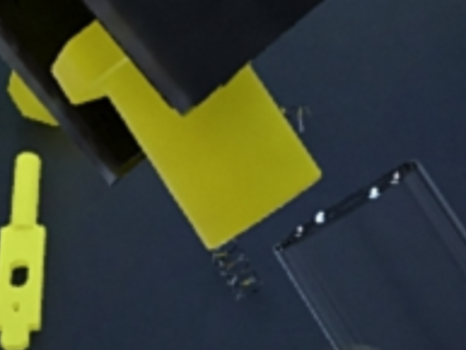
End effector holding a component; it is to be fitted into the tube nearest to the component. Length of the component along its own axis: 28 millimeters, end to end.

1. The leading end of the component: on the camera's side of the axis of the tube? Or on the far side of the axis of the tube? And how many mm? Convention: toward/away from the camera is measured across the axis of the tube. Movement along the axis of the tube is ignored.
Hard to tell from this view: somewhere between 9 mm to the camera's side and 11 mm to the far side. I'd look again from closer, or from another side.
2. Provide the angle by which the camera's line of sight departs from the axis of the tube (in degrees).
87.4 degrees
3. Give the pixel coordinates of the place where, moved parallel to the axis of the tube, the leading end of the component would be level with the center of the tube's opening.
x=282, y=238
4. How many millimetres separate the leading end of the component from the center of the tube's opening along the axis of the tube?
3 mm
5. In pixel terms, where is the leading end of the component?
x=266, y=213
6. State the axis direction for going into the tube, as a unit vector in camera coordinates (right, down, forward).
[0.51, 0.82, -0.26]
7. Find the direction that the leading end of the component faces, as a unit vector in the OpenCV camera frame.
[0.54, 0.80, -0.26]
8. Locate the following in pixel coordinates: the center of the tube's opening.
x=344, y=202
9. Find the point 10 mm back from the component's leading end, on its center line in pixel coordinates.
x=218, y=141
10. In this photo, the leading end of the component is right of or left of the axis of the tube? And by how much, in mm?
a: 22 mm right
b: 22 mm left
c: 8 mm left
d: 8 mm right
c
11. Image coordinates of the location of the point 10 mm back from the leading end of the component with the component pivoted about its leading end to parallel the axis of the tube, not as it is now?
x=220, y=139
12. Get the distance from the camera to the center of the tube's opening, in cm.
13.6 cm
